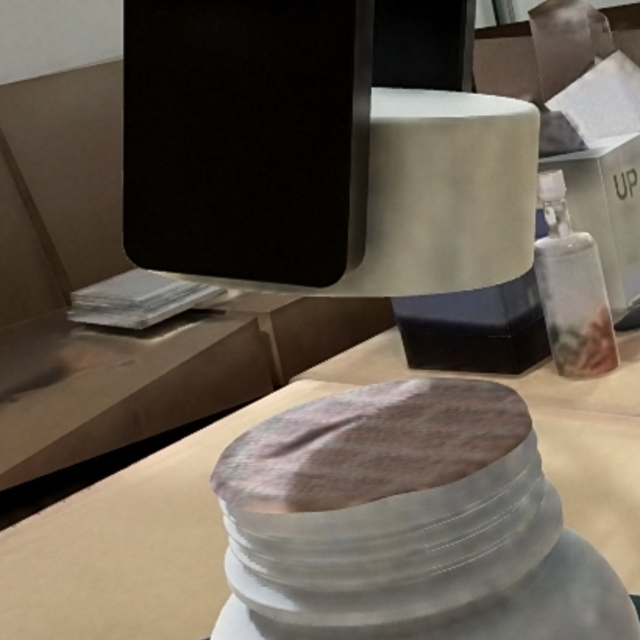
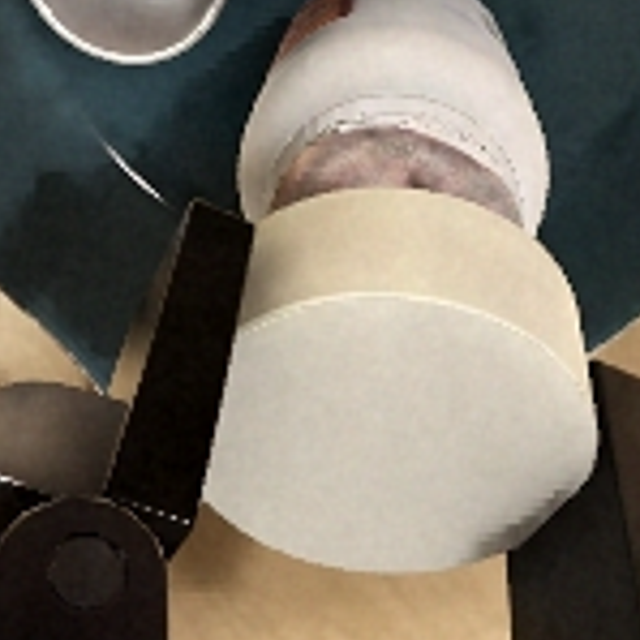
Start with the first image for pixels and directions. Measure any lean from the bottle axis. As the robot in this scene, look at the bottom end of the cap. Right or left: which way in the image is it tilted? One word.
left
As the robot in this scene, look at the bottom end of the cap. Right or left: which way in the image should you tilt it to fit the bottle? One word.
right
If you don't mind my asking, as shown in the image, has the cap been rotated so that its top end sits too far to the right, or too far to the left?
Its top end sits 14° too far to the right.
